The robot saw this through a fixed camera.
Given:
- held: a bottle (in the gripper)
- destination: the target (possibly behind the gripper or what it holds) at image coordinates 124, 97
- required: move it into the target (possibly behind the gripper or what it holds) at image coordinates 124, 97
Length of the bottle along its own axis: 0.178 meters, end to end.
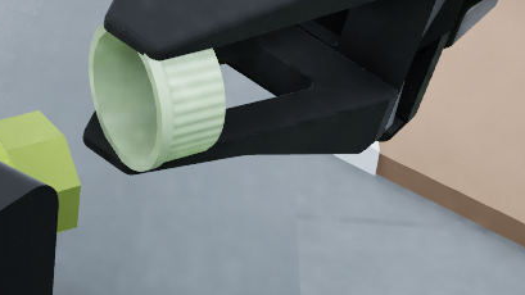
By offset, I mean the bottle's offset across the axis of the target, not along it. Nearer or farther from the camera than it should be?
farther
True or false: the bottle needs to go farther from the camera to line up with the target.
False
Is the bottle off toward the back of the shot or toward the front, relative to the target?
Toward the back
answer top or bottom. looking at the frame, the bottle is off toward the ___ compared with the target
bottom
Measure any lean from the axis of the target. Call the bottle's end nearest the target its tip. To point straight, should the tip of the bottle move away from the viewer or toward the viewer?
toward
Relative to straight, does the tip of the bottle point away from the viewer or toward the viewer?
away
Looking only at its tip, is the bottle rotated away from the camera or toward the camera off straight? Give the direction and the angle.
Away from the camera, 5°
